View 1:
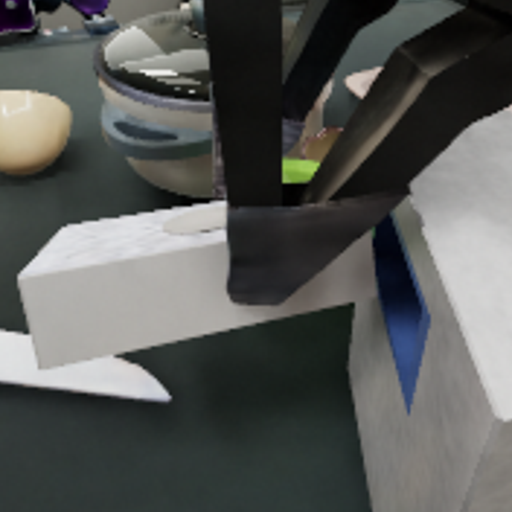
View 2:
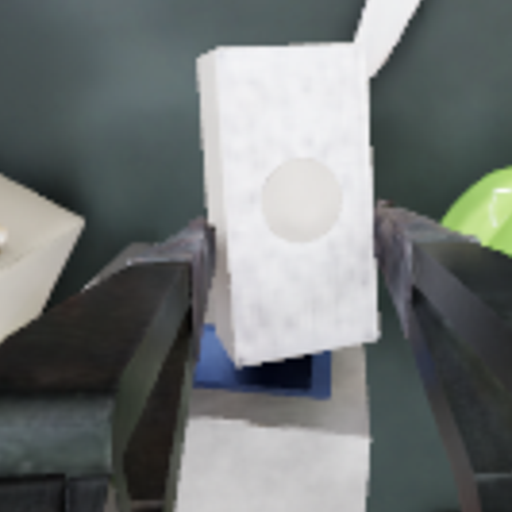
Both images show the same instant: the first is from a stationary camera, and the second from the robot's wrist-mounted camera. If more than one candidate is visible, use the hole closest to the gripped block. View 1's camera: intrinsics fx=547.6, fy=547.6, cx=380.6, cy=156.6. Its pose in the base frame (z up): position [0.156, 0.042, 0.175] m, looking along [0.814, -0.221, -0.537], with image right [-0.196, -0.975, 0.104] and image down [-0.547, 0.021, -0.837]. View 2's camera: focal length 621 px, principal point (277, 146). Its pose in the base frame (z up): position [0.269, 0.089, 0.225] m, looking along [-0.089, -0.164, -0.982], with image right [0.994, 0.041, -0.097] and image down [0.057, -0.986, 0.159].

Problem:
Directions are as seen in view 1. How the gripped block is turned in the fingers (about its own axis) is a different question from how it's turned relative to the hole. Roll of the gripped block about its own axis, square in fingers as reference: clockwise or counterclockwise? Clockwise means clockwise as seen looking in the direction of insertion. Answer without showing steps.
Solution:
counterclockwise
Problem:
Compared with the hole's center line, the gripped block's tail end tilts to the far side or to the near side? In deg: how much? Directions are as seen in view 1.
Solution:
near side, 1 degree
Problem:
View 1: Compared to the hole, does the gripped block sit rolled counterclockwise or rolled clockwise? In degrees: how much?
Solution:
counterclockwise, 24 degrees
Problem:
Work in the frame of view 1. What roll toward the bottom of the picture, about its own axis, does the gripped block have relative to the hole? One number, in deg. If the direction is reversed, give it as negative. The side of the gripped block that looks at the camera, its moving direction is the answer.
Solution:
-24
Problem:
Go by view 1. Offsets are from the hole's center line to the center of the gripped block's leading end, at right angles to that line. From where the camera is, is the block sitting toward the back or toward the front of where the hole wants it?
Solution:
back
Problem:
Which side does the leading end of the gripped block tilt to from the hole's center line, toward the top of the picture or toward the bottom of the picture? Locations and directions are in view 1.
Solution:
up
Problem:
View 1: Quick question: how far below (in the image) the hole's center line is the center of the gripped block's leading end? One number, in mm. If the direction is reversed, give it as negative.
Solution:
-12
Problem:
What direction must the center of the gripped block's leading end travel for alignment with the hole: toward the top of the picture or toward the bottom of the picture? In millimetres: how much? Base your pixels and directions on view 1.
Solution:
down, 12 mm
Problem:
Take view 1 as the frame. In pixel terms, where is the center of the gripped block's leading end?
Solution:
(355, 233)
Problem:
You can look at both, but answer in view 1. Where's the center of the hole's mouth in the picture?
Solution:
(391, 279)
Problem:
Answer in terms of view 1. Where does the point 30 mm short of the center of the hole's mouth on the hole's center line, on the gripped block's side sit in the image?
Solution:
(264, 288)
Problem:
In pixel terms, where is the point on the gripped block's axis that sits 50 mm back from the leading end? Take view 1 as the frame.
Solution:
(152, 271)
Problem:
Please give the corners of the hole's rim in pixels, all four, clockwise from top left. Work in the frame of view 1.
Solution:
(380, 183), (422, 309), (405, 390), (371, 258)
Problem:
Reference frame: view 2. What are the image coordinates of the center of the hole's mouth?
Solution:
(229, 355)
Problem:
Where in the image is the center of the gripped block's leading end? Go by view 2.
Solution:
(295, 339)
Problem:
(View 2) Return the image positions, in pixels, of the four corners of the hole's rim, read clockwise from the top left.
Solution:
(163, 325), (314, 338), (310, 391), (132, 374)
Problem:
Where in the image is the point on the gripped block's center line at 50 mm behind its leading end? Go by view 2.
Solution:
(284, 138)
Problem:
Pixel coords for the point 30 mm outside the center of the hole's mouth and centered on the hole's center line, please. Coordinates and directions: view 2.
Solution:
(233, 241)
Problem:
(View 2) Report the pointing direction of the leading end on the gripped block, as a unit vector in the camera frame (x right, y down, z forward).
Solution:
[0.06, 1.00, 0.08]
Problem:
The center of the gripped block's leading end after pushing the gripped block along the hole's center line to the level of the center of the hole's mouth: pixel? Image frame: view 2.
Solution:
(294, 361)
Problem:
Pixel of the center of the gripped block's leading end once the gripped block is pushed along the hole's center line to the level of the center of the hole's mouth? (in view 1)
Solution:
(378, 232)
